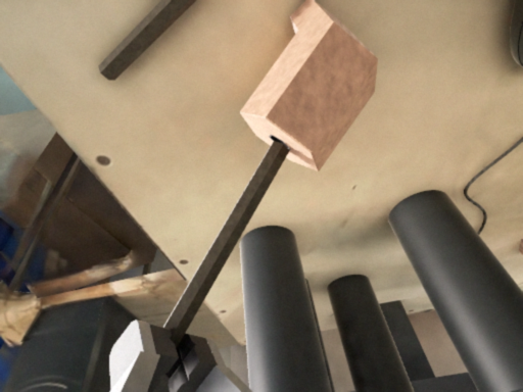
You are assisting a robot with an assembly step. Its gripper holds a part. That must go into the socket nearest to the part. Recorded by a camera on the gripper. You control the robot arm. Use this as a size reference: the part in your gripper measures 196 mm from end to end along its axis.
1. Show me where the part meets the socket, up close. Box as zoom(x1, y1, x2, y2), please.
zoom(220, 100, 330, 210)
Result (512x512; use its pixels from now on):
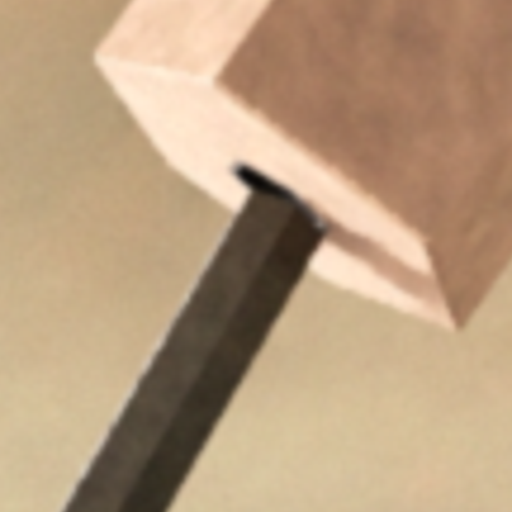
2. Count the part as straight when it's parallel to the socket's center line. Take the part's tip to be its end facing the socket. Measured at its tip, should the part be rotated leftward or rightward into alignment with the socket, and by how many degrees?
Rightward, 5°
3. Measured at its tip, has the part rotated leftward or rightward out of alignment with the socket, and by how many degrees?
Leftward, 5°
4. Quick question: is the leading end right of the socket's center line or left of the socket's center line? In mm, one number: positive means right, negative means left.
1.5
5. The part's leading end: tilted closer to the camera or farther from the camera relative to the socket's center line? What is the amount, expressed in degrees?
Farther, 9°
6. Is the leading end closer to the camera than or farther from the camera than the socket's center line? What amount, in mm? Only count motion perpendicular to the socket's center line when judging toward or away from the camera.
Can't tell exactly from this view: somewhere between 4.0 mm closer and 6.0 mm farther. I'd look again from closer, or from another side.
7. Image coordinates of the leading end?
(283, 218)
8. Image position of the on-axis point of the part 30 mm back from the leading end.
(139, 465)
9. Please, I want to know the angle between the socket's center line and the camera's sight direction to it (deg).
78°
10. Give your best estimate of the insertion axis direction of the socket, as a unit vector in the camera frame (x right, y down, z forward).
[0.58, -0.82, 0.03]
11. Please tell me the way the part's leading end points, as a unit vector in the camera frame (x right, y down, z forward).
[0.49, -0.85, 0.18]
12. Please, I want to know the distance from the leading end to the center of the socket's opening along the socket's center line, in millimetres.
1.9 mm
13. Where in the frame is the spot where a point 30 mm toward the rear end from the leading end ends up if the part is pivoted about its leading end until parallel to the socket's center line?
(116, 454)
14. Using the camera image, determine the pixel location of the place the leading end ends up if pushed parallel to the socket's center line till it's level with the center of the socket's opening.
(293, 203)
